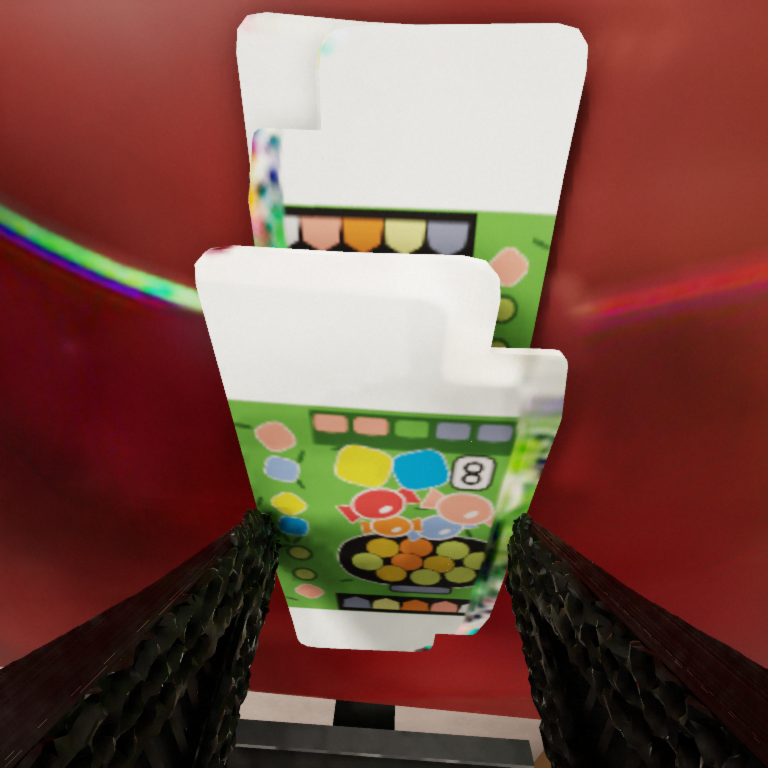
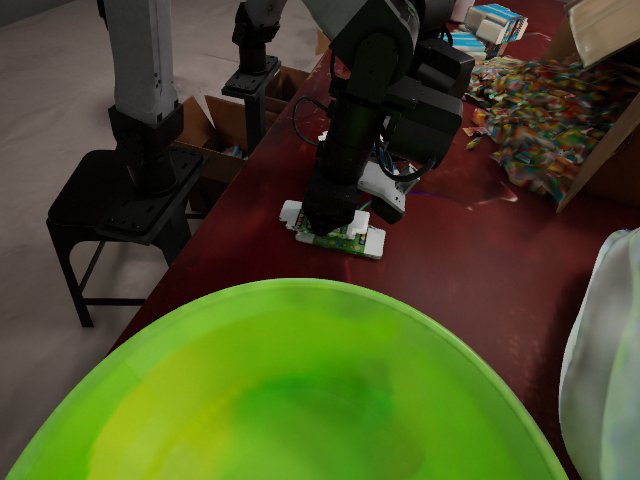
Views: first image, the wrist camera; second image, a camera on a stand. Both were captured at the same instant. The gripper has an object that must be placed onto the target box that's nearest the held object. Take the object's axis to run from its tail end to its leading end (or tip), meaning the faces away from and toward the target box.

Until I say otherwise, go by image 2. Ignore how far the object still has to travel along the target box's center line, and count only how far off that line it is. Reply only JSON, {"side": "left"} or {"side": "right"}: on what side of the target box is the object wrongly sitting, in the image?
{"side": "left"}
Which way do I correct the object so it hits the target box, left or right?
right
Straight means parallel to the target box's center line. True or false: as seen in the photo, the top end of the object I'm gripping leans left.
True
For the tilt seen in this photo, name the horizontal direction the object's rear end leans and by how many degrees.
Left, 5°
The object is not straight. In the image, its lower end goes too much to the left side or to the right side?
right
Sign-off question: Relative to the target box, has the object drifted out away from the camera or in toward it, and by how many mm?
Out away from the camera, 1.4 mm
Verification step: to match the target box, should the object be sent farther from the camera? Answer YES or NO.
NO
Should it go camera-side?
Yes.
